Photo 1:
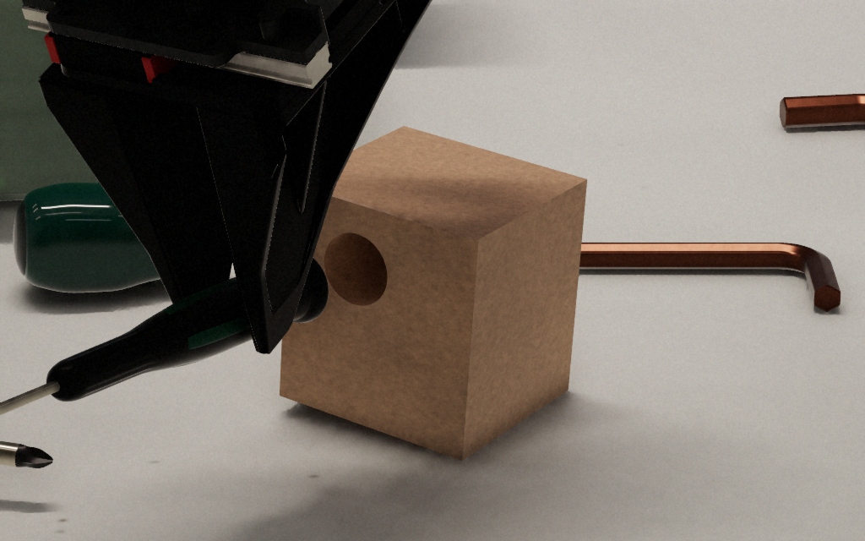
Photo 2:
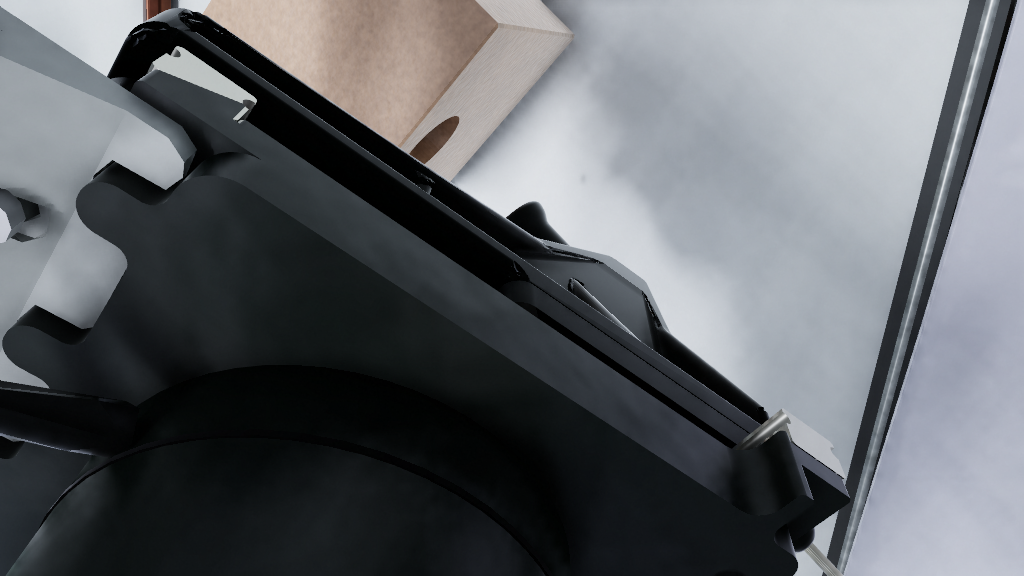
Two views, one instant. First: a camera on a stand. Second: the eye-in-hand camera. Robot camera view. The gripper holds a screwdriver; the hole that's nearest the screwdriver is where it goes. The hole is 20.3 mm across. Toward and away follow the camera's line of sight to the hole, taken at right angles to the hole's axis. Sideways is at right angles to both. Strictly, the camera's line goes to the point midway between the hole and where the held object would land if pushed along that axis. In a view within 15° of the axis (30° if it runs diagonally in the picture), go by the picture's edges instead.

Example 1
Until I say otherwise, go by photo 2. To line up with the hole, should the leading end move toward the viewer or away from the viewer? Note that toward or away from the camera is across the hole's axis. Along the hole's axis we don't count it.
Away
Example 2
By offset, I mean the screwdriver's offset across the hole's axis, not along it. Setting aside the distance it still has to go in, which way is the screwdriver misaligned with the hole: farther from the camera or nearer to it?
Nearer
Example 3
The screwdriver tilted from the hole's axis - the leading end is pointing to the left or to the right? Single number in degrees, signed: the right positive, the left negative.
+1
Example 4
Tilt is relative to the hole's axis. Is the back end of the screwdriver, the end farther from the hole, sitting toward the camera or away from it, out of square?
Toward the camera
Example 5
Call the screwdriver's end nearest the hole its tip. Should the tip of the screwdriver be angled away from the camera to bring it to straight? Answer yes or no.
no
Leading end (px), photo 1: (301, 284)
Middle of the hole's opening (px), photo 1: (355, 269)
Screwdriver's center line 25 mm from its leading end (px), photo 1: (244, 308)
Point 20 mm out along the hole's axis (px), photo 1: (311, 292)
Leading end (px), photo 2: (504, 225)
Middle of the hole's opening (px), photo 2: (429, 146)
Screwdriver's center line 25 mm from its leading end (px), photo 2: (577, 302)
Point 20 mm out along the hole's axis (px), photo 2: (486, 204)
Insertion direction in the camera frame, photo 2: [-0.70, -0.71, 0.05]
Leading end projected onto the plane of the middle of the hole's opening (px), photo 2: (424, 143)
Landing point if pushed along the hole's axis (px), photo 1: (361, 252)
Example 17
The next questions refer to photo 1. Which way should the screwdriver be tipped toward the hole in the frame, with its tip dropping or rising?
rising
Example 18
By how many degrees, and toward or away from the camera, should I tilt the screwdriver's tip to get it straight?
3 degrees, toward the camera.
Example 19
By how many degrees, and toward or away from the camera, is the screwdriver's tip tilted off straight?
3 degrees, away from the camera.
